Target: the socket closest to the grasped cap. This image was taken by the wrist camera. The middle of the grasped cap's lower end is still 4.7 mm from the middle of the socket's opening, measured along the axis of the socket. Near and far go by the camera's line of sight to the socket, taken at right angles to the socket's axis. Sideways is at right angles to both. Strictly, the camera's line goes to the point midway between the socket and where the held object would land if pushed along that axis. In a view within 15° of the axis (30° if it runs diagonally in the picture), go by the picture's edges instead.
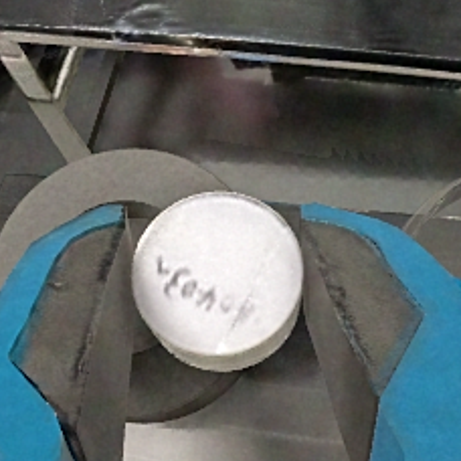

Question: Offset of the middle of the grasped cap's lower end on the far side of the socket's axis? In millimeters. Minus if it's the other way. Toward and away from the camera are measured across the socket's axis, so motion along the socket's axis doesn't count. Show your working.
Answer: Leading end at [222, 293], socket at [117, 274]
Gap along the axis ≈ 4.7 mm
Pushed straight in, it lands at [224, 298]
Its miss has a component of 77.2 px to the near side
Scale that way ≈ 3.47 px/mm
Offset = 77.2 / 3.47 = 22.2 mm
Answer: -22.2
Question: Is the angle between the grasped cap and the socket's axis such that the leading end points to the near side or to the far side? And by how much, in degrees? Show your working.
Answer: If it were straight, the grasped cap would be seen about 15° from end-on
It's seen about 13° from end-on
Its rear end leans 15 - 13 = 2° to the near side, so its leading end points to the far side
Answer: Far side, 2°
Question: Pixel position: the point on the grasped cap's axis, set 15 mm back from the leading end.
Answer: [218, 280]
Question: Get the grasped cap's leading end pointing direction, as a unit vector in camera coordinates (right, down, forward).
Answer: [0.11, 0.53, 0.84]
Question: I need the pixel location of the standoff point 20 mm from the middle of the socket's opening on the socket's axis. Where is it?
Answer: [97, 252]
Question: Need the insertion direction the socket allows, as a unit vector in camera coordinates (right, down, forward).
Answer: [0.13, 0.55, 0.82]
